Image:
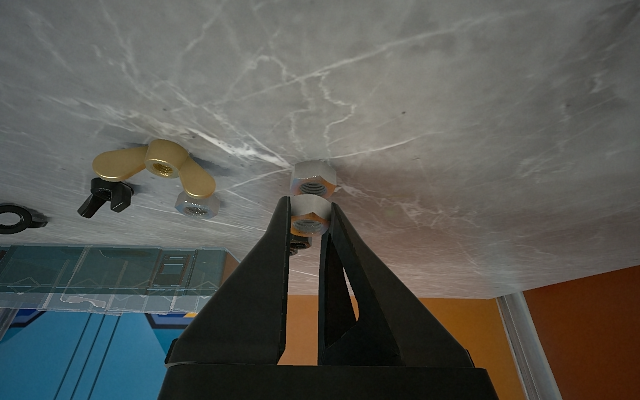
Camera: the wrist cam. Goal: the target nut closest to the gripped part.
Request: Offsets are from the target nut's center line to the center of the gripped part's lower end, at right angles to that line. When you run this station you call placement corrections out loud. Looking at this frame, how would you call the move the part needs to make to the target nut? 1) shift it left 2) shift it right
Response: 2

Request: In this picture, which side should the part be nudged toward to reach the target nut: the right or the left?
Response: It should be nudged toward the right.

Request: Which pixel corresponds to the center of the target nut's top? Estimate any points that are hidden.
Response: (312, 190)

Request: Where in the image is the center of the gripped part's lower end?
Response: (308, 206)

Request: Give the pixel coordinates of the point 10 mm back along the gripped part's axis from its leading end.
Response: (307, 223)

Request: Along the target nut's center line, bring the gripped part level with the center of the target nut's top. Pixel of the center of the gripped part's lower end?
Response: (308, 188)
